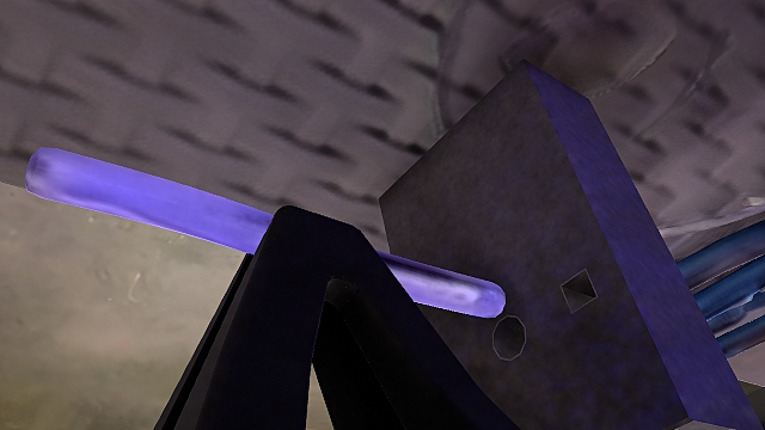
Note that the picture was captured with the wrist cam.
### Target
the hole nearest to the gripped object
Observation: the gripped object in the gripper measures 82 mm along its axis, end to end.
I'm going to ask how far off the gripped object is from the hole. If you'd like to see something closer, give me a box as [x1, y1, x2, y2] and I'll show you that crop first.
[350, 160, 620, 430]
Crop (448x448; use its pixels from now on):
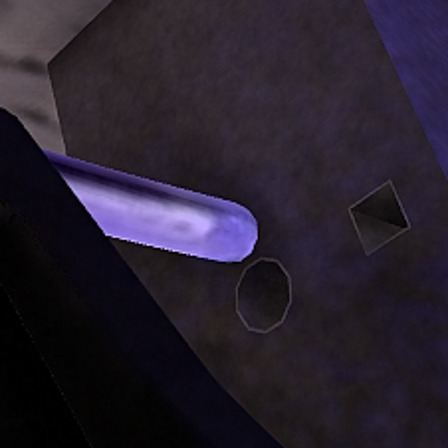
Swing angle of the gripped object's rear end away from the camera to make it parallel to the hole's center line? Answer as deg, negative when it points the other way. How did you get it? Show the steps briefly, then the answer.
If it were straight, the gripped object would be seen about 44° from end-on
It's seen about 48° from end-on
Its rear end leans 48 - 44 = 4° farther from the camera, so its leading end points closer to the camera
So: -4
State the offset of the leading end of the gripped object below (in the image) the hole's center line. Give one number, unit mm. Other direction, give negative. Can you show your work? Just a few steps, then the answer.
Leading end at (243, 236), hole at (263, 294)
Gap along the axis ≈ 6.1 mm
Pushed straight in, it lands at (279, 247)
Its miss has a component of 49.7 px up in the image
Scale that way ≈ 8.64 px/mm
Offset = 49.7 / 8.64 = 5.8 mm
So: -5.8
